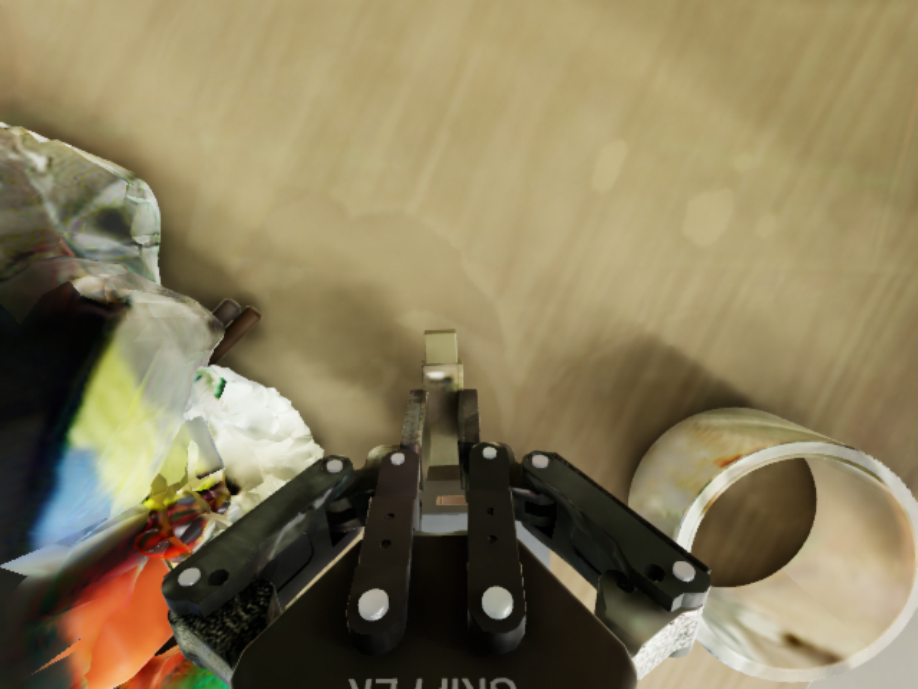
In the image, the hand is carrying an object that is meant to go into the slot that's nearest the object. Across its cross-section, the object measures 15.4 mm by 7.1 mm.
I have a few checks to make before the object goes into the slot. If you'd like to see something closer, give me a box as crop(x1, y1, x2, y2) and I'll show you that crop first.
crop(350, 310, 560, 520)
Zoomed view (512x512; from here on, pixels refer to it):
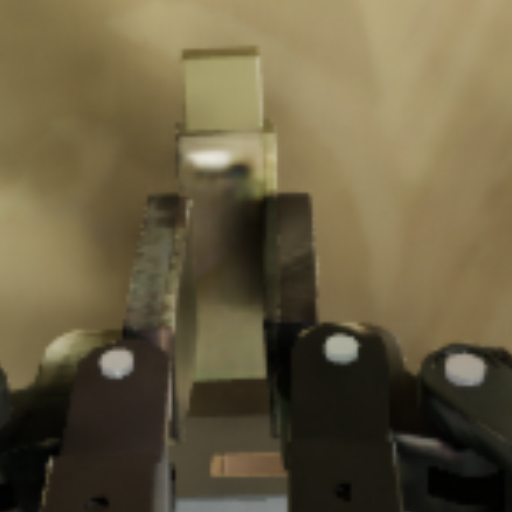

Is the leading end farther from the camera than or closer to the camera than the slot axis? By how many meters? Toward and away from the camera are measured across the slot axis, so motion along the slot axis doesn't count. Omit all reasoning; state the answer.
Farther, 0.006 m

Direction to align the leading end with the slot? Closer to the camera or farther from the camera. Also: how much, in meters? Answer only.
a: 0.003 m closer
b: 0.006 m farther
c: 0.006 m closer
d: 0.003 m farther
c

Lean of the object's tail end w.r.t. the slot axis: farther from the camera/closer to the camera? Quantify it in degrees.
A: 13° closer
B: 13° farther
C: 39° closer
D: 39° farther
A

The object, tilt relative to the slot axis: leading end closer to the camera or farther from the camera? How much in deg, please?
Farther, 13°

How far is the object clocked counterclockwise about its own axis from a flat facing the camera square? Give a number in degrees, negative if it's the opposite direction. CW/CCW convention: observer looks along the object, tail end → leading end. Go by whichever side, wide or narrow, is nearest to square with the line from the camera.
0

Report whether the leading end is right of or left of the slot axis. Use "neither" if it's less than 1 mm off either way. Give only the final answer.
Left
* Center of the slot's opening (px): [268, 464]
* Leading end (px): [236, 370]
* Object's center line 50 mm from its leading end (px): [222, 88]
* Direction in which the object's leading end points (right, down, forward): [0.03, 0.94, 0.33]
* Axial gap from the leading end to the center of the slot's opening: 0.014 m
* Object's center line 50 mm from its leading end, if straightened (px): [223, 73]
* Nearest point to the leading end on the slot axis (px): [265, 380]
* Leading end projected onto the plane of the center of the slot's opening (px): [239, 452]
